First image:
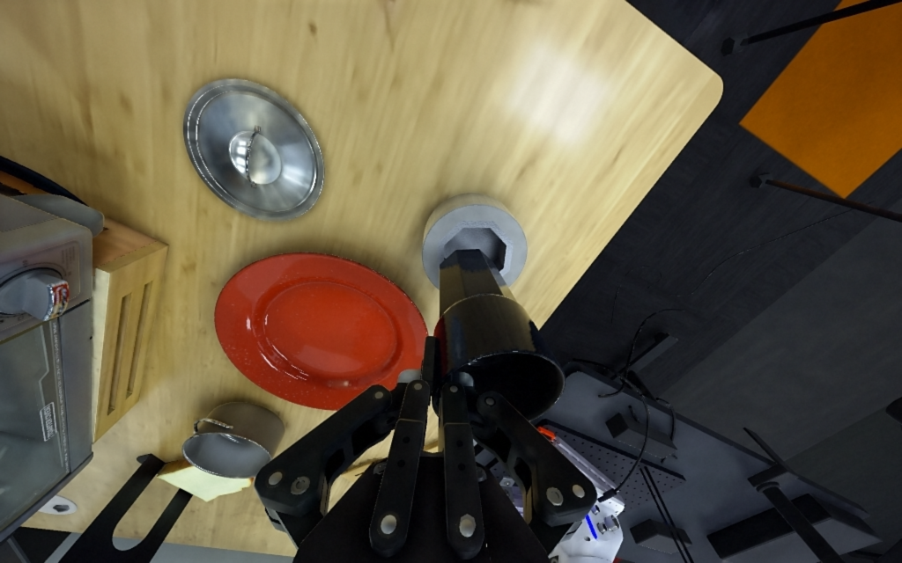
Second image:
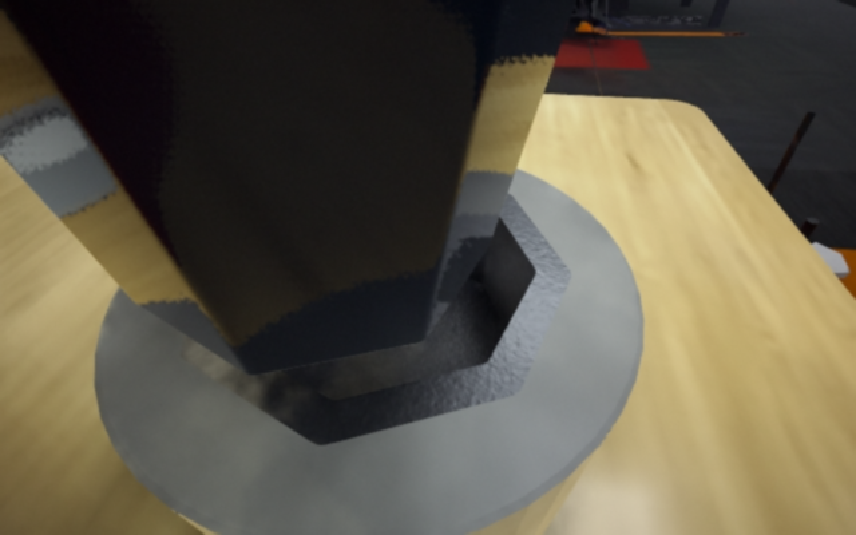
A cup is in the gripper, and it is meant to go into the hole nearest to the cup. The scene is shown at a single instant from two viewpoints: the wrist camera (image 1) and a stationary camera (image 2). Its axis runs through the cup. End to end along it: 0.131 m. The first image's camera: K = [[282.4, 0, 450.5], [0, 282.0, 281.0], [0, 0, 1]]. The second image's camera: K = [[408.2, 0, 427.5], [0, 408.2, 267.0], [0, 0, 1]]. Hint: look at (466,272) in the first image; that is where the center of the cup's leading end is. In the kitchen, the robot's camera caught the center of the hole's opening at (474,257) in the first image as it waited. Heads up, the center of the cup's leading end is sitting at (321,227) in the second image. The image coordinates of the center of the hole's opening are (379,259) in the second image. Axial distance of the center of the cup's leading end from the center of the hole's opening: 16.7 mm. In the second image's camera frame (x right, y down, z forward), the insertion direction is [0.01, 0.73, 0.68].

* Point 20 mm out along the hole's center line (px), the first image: (477,266)
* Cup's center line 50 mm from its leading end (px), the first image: (475,306)
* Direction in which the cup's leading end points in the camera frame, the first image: [-0.10, -0.57, 0.82]
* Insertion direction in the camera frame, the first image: [-0.04, -0.50, 0.87]
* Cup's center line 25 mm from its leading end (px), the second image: (296,68)
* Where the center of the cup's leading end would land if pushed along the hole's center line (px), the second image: (337,296)
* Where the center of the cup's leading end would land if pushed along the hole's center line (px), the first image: (464,264)
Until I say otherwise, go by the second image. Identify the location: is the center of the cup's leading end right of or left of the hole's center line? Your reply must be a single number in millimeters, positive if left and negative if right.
9.3
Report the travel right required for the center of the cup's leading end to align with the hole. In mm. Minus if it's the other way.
9.3
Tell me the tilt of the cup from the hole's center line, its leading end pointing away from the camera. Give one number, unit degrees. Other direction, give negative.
5
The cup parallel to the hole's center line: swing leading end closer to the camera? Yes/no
Yes
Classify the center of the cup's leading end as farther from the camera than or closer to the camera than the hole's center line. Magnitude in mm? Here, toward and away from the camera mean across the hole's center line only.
Closer, 8.7 mm
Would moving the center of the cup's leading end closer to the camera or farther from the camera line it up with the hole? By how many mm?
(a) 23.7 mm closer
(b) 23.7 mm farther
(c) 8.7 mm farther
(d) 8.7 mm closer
c
